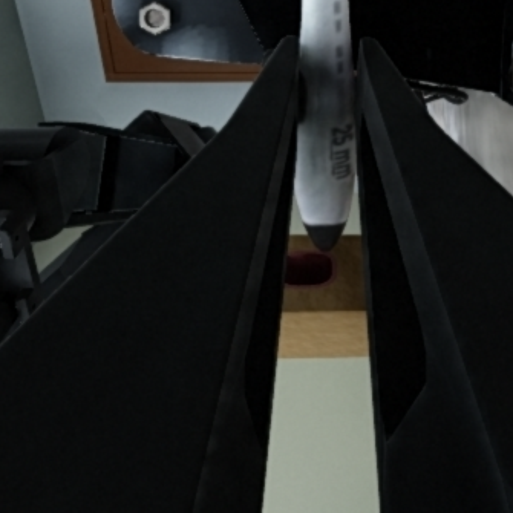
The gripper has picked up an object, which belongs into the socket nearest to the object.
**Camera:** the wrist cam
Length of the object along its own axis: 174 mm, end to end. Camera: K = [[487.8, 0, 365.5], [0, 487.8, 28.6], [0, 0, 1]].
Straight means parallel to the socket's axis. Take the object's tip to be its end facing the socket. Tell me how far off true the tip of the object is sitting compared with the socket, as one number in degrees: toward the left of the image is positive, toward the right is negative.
-2°
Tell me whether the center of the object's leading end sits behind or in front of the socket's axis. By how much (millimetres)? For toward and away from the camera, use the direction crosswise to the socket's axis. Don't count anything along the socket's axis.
Behind, 3.7 mm
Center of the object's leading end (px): (325, 246)
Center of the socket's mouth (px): (306, 268)
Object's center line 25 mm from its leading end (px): (323, 180)
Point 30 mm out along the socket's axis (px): (305, 189)
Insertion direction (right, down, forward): [-0.06, 0.86, 0.51]
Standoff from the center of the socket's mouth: 3.6 mm
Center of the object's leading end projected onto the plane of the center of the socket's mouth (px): (325, 255)
